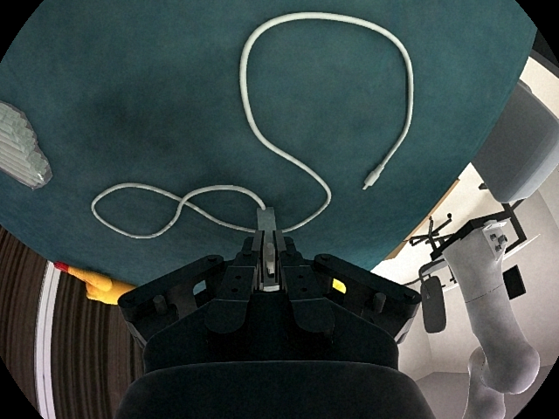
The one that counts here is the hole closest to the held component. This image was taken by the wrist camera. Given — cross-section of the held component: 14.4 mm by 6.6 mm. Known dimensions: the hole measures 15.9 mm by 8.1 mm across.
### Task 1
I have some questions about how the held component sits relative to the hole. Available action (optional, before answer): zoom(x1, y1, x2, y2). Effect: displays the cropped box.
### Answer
zoom(220, 230, 320, 330)
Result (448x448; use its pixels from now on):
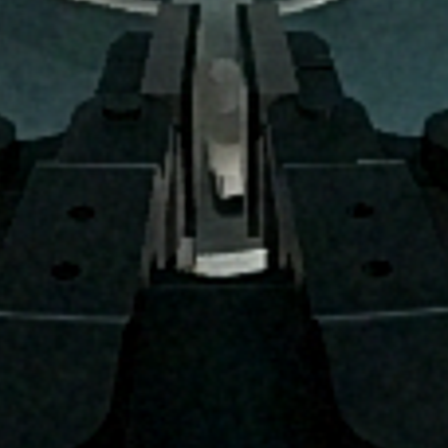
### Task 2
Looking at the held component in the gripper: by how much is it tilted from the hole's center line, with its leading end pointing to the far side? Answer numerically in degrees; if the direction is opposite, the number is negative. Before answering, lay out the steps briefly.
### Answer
If it were straight, the held component would be seen about 19° from end-on
It's seen about 21° from end-on
Its rear end leans 21 - 19 = 2° to the far side, so its leading end points to the near side
=> -2
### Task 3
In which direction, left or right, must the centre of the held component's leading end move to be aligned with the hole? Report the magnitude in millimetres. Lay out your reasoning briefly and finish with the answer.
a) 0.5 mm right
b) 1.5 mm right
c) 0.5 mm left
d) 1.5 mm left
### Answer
Leading end at [224, 164], hole at [233, 170]
Gap along the axis ≈ 3.7 mm
Pushed straight in, it lands at [225, 170]
Its miss has a component of 8.5 px left
Scale that way ≈ 5.63 px/mm
Offset = 8.5 / 5.63 = 1.5 mm
=> b
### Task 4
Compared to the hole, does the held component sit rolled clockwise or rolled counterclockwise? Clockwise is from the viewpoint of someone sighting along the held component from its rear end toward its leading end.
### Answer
counterclockwise
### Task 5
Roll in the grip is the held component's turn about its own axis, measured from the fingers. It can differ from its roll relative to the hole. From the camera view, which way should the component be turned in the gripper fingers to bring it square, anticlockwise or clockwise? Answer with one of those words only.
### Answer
clockwise
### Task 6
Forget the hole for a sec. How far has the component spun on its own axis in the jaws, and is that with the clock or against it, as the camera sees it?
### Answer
13 degrees against the clock
